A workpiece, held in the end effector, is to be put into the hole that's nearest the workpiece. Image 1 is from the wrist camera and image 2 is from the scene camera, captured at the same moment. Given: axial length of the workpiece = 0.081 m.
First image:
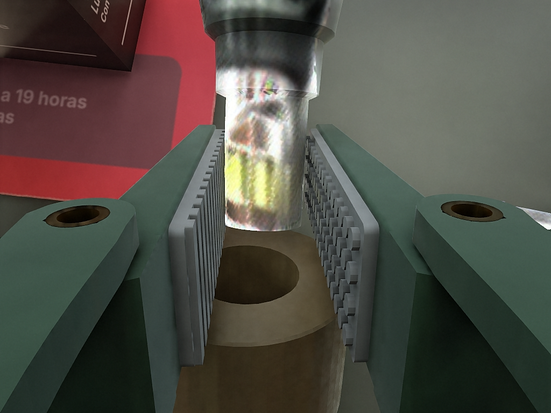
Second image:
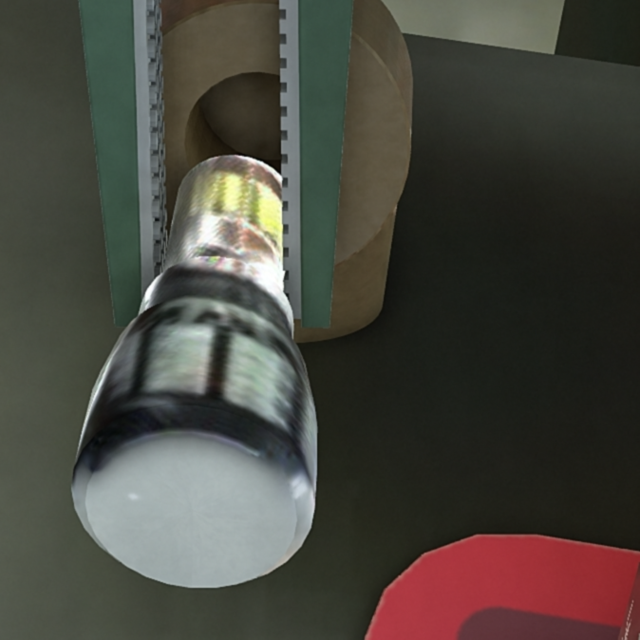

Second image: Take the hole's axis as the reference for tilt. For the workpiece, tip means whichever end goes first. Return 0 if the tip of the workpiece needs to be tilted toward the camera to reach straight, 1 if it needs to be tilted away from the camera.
1
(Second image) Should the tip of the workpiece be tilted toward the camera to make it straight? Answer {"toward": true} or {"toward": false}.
{"toward": false}
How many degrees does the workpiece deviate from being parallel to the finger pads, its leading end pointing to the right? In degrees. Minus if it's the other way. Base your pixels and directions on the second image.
3
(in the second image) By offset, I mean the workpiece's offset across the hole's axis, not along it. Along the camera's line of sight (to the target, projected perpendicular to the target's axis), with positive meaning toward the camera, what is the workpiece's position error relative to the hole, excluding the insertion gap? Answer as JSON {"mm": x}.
{"mm": -8.1}
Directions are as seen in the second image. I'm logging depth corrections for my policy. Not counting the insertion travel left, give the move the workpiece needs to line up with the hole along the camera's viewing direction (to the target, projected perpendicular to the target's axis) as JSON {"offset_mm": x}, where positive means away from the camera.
{"offset_mm": -8.1}
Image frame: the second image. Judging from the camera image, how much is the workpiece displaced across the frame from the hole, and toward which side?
2.3 mm toward the left
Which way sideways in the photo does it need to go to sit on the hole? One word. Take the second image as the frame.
right
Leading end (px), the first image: (261, 223)
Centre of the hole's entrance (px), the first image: (246, 271)
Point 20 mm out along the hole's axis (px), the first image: (246, 198)
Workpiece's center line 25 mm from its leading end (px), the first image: (265, 125)
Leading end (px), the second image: (235, 203)
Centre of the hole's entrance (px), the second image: (259, 145)
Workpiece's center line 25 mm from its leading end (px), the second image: (222, 290)
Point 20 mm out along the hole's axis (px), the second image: (252, 181)
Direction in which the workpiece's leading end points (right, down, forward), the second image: [0.14, -0.58, 0.80]
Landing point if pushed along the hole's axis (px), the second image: (238, 185)
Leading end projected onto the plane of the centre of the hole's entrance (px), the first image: (261, 256)
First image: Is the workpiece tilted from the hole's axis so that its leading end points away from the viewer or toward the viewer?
Toward
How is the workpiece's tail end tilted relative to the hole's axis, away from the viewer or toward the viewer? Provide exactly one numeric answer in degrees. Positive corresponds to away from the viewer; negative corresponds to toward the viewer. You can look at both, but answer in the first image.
17
